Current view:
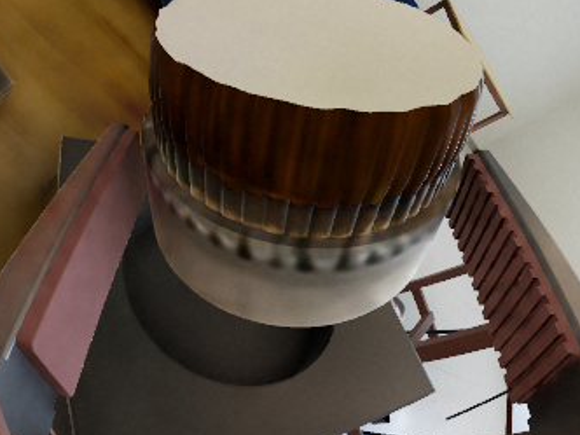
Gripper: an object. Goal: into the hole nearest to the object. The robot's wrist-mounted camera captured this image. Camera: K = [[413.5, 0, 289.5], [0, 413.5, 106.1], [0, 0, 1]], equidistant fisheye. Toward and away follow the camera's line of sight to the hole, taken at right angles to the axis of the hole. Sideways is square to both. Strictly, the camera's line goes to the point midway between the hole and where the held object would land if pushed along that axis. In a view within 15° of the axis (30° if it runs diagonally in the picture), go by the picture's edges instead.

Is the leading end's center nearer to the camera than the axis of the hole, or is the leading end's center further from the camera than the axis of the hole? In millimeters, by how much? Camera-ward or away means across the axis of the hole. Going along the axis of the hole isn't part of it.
0.5 mm nearer
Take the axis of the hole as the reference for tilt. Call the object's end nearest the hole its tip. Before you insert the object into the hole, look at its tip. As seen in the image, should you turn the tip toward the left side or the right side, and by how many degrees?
The left side, 19 degrees
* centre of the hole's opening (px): [237, 277]
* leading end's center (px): [292, 205]
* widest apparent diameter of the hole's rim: 227 px
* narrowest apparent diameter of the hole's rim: 180 px
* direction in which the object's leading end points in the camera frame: [-0.11, 0.84, 0.53]
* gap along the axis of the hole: 45.4 mm
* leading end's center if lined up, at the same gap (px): [292, 204]
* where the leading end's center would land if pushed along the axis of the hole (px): [237, 278]
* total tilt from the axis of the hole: 20°
